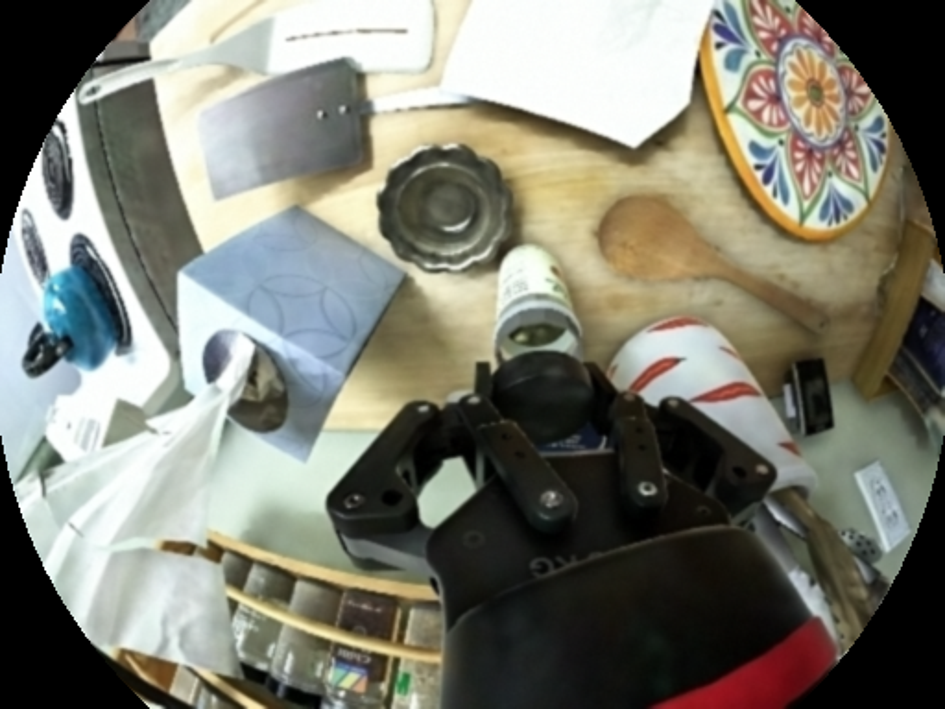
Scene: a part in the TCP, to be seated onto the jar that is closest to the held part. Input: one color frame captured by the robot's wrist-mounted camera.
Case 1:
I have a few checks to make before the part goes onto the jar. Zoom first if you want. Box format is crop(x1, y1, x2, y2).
crop(440, 280, 630, 470)
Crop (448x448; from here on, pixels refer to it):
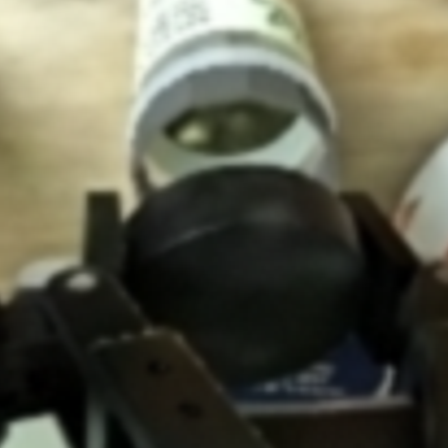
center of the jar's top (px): (236, 180)
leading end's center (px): (233, 259)
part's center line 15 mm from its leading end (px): (243, 315)
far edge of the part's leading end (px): (239, 335)
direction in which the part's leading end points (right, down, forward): [0.01, -0.64, 0.77]
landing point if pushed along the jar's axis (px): (229, 213)
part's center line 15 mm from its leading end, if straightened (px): (237, 313)
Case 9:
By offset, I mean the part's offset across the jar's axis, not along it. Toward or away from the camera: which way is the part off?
Away from the camera
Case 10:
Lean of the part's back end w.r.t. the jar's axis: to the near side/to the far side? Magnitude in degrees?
far side, 2°
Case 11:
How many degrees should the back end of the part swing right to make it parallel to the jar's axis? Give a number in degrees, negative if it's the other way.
-4
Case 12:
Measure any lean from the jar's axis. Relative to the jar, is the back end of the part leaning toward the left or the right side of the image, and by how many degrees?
Toward the right side, 4 degrees
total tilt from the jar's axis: 5°
